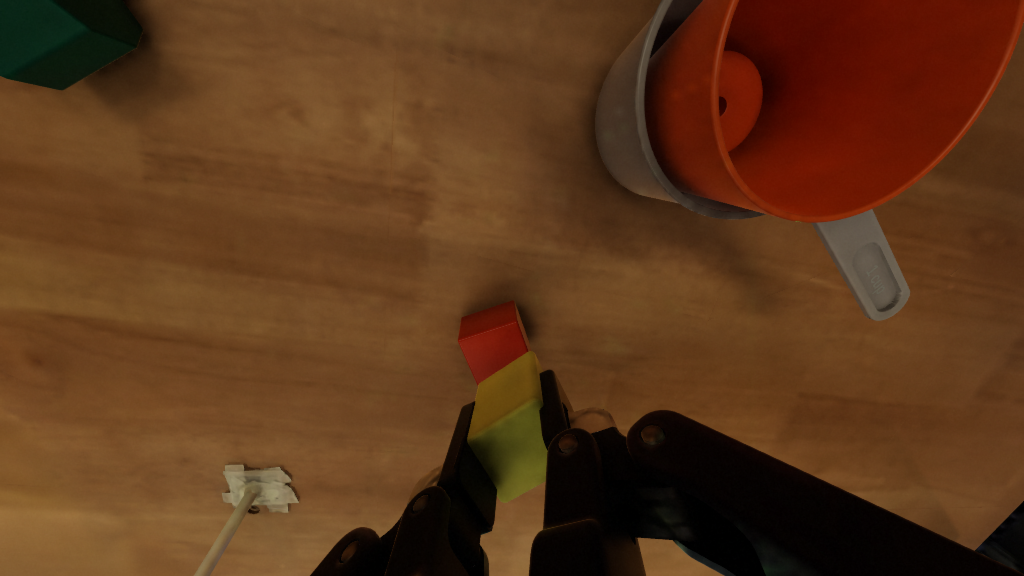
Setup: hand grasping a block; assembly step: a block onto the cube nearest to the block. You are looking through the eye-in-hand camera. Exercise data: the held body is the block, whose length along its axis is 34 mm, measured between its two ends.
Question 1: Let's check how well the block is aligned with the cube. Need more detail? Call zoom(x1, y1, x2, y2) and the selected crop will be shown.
zoom(380, 280, 650, 550)
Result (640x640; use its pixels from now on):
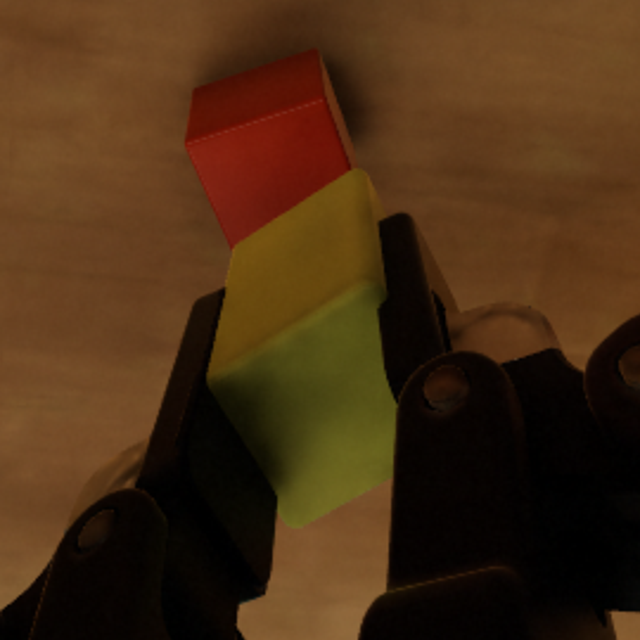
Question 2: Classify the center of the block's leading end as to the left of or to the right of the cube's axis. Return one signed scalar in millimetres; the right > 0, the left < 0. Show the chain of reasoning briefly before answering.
Leading end at (329, 267), cube at (278, 181)
Gap along the axis ≈ 30.8 mm
Pushed straight on, it lands at (315, 176)
Its miss has a component of 37.7 px to the right
Scale that way ≈ 4.5 px/mm
Offset = 37.7 / 4.5 = 8.4 mm
Answer: 8.4
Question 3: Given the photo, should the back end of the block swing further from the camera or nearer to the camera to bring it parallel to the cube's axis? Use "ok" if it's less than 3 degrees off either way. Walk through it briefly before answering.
If it were straight, the block would be seen about 39° from end-on
It's seen about 33° from end-on
Its back end leans 39 - 33 = 6° nearer to the camera, so its leading end points further from the camera
Answer: Further
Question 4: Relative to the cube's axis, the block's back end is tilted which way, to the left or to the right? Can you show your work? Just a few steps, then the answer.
Leading end at (329, 267)
30 mm back along its center line: (330, 391)
If it were straight, that would be at (350, 405)
The difference has a component of 17.8 px to the left
At about 7.04 px/mm, that's 17.8 / 7.04 = 2.5 mm
Its back end leans asin(2.5 / 30) = 5° that way, so its leading end points to the right
Answer: Left
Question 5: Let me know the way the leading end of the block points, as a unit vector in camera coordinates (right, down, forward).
[0.01, -0.24, 0.97]
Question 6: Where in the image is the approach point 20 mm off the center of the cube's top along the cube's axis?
(281, 236)
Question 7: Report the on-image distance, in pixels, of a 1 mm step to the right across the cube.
4.5
